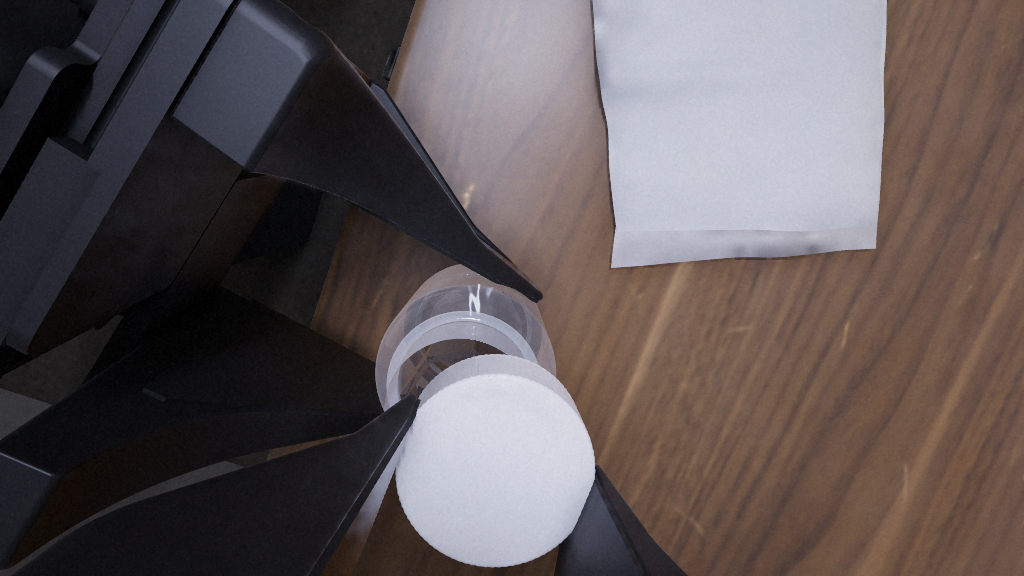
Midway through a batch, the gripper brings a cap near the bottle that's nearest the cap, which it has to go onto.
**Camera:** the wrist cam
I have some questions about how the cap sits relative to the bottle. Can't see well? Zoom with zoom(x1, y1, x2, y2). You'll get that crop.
zoom(340, 290, 620, 570)
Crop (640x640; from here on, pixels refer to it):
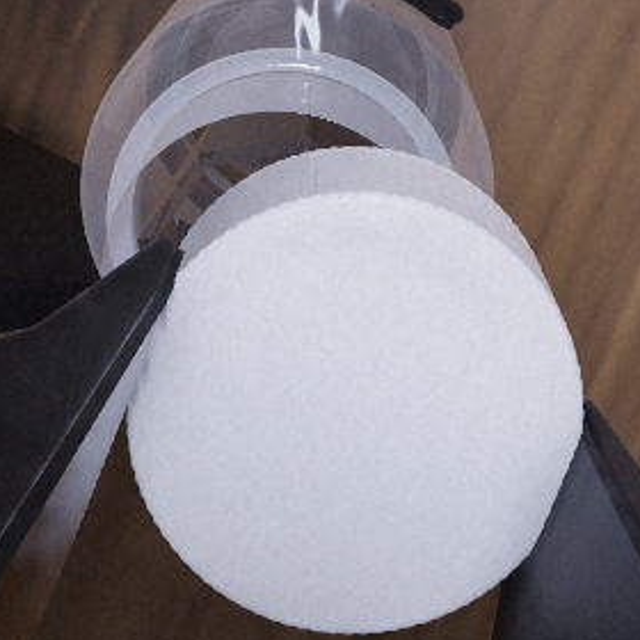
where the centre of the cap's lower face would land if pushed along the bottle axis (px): (354, 328)
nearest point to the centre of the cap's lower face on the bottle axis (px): (274, 283)
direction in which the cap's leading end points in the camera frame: [-0.03, -0.10, 0.99]
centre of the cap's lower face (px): (354, 342)
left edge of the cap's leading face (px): (153, 331)
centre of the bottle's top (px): (276, 270)

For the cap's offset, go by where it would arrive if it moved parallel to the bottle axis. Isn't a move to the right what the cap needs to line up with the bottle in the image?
No

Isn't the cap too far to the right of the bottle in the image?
Yes

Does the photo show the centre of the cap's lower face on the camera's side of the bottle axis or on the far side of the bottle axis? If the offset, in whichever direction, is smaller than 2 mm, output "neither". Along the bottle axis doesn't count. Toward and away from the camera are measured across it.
far side
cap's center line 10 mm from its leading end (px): (355, 382)

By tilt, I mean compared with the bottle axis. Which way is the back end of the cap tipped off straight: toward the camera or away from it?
The back end is tipped toward the camera.

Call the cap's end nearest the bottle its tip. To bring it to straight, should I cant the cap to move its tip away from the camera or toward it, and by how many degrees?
Tip toward the camera, 4°
